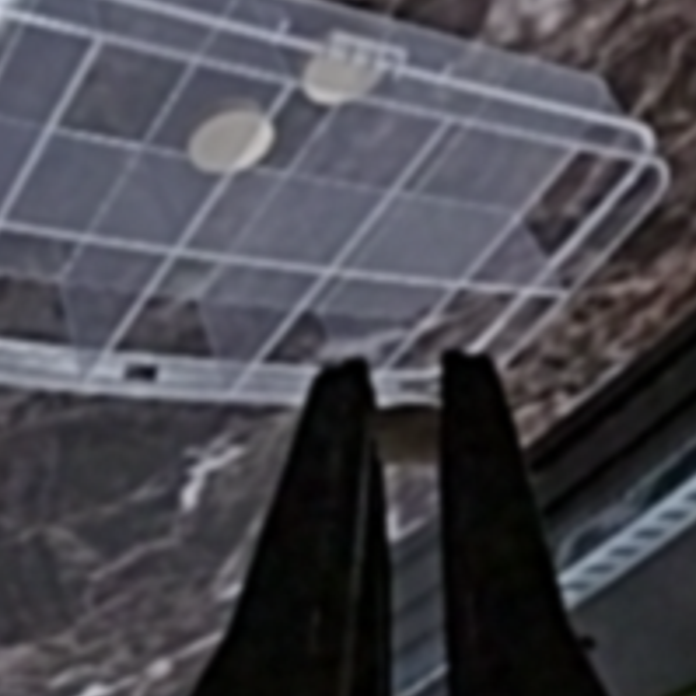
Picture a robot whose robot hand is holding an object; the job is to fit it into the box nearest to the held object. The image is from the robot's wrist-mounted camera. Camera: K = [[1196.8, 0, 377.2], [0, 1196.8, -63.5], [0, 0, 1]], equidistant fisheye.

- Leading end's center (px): (413, 412)
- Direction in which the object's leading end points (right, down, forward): [0.00, -0.68, 0.73]
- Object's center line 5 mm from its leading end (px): (413, 452)
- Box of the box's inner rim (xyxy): [179, 84, 447, 269]
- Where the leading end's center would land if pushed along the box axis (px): (311, 188)
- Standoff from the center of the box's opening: 35 mm
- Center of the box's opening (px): (313, 186)
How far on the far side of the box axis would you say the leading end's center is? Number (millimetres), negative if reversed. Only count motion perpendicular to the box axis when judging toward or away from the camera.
0
